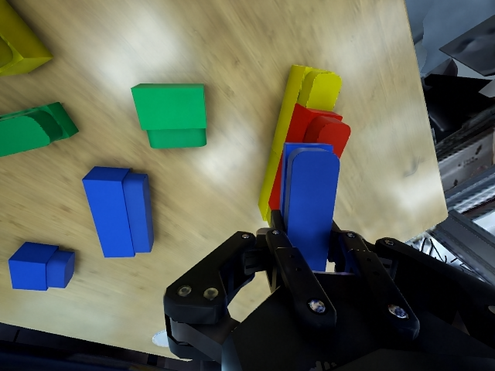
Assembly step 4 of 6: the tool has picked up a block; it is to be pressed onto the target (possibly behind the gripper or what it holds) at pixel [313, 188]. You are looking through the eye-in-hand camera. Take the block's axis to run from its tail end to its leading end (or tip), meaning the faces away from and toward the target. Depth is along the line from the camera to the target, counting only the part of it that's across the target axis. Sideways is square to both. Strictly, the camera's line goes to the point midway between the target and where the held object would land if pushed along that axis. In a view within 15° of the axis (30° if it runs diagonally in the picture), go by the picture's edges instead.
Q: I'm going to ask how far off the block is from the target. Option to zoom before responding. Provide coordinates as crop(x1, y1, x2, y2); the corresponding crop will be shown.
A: crop(160, 10, 460, 310)
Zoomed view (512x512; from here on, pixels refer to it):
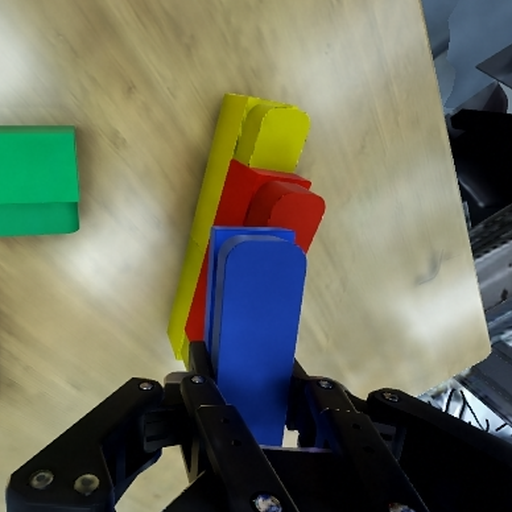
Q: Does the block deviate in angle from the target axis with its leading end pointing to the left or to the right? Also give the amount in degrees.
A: Right, 1°
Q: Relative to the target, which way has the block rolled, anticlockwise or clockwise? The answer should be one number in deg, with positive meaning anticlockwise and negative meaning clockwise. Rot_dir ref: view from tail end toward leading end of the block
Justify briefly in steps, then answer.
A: Across its leading end, its midline runs from (202, 356) to (266, 359)
Matched to the target, that would run from (203, 352) to (266, 363)
So it's rolled about 8° anticlockwise
=> 8
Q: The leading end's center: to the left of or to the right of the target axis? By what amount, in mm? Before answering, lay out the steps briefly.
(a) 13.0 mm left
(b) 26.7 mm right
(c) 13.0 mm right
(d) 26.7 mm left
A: Leading end at (234, 357), target at (261, 304)
Gap along the axis ≈ 27.7 mm
Pushed straight on, it lands at (216, 324)
Its miss has a component of 48.9 px to the left
Scale that way ≈ 1.83 px/mm
Offset = 48.9 / 1.83 = 26.7 mm
=> d
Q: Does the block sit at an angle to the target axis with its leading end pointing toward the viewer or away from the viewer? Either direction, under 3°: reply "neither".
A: Away
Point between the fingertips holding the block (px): (236, 362)
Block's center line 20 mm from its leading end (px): (242, 377)
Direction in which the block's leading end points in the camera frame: [0.07, -0.27, 0.96]
